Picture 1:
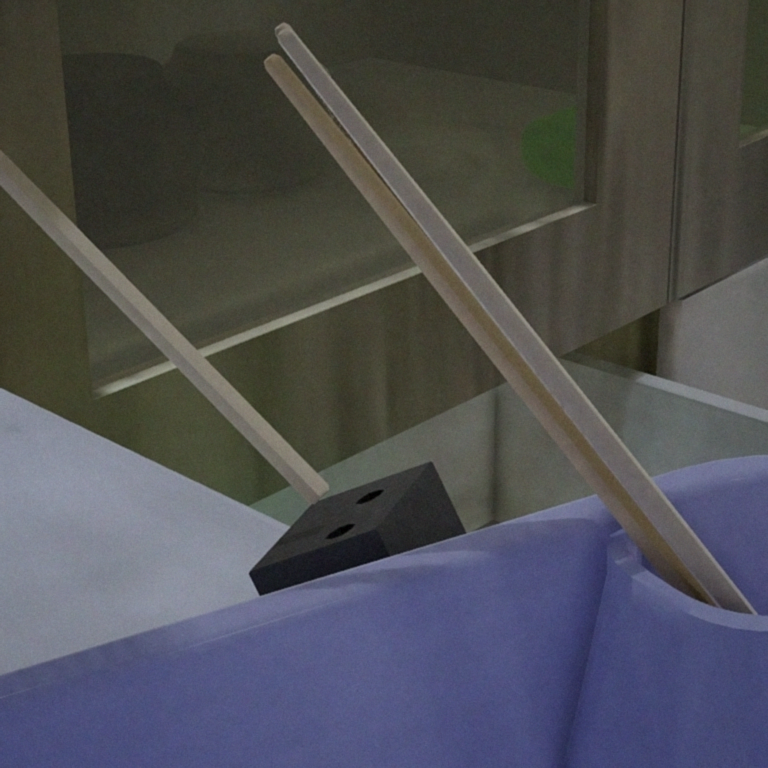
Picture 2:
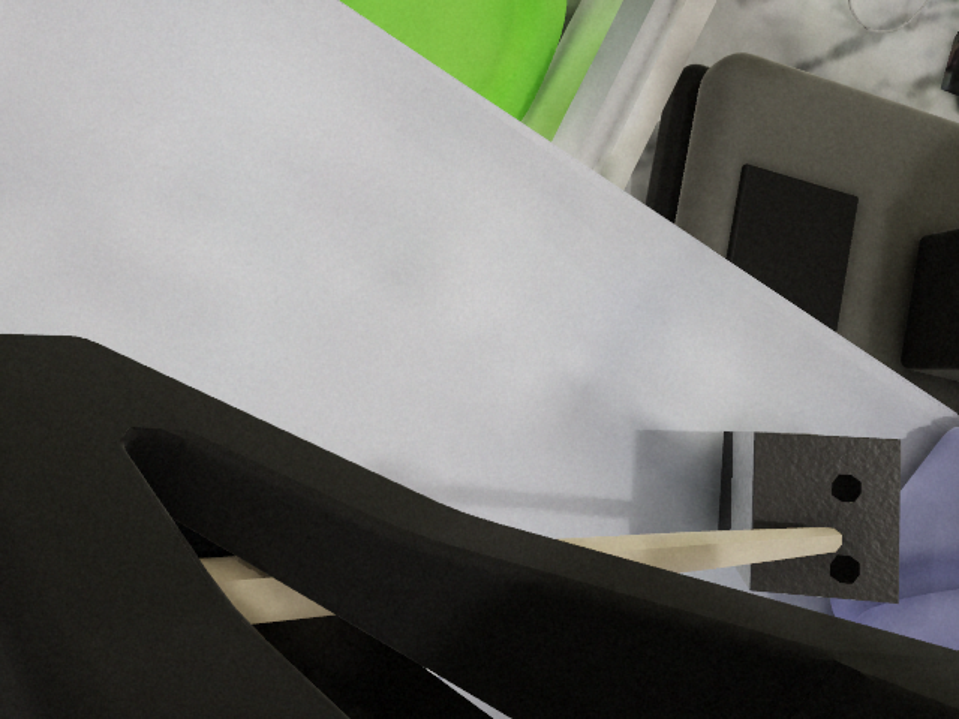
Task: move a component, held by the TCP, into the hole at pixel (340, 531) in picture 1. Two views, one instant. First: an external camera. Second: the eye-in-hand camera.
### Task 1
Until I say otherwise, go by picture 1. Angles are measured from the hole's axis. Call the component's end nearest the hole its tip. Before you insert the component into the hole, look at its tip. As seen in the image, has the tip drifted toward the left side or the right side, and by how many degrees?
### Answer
The right side, 18 degrees
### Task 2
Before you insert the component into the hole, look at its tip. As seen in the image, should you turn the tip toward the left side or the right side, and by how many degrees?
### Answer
The left side, 18 degrees
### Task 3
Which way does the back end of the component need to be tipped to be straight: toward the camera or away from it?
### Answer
The back end needs to be tipped toward the camera.
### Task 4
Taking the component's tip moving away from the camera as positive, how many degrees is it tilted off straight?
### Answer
-15°
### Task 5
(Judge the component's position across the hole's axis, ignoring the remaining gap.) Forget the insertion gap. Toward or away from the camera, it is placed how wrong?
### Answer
Too far away from the camera
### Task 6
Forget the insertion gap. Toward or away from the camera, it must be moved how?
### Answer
Toward the camera
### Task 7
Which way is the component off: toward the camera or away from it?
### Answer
Away from the camera, 9 mm.
